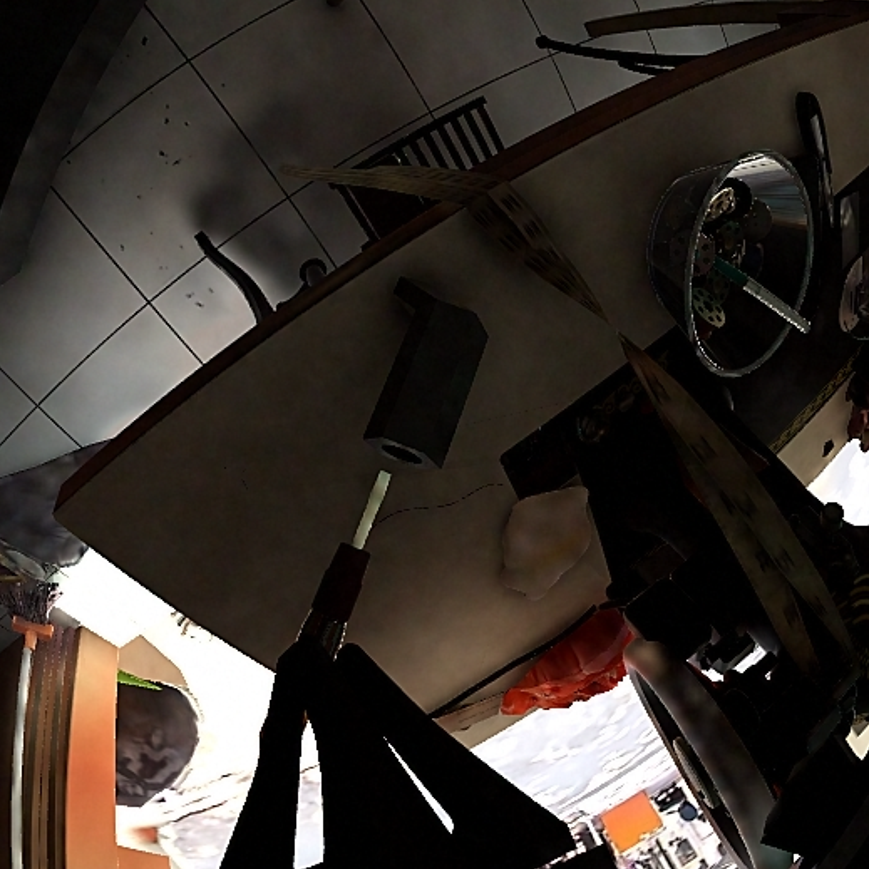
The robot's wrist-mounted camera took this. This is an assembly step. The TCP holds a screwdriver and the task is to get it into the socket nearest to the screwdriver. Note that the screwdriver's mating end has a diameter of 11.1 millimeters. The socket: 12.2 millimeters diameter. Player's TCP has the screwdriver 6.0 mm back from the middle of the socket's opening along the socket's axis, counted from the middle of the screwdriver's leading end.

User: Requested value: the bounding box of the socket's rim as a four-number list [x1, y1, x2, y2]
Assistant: [380, 444, 422, 463]

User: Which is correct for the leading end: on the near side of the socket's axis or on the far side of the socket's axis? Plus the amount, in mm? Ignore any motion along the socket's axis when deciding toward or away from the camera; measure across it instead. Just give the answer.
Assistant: Far side, 1.8 mm

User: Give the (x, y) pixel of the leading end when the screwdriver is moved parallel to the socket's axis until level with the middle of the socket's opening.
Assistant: (393, 452)

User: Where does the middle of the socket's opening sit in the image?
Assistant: (401, 454)

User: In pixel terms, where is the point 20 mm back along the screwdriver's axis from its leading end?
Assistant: (359, 540)

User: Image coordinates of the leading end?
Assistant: (386, 472)

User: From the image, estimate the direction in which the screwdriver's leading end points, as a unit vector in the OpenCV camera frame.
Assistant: [0.37, -0.92, 0.12]

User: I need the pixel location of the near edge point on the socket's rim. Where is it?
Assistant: (403, 449)

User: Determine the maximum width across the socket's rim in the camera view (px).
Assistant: 45 px

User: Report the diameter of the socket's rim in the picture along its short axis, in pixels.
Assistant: 10 px

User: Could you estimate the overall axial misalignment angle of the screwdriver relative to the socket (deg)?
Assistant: 4 degrees
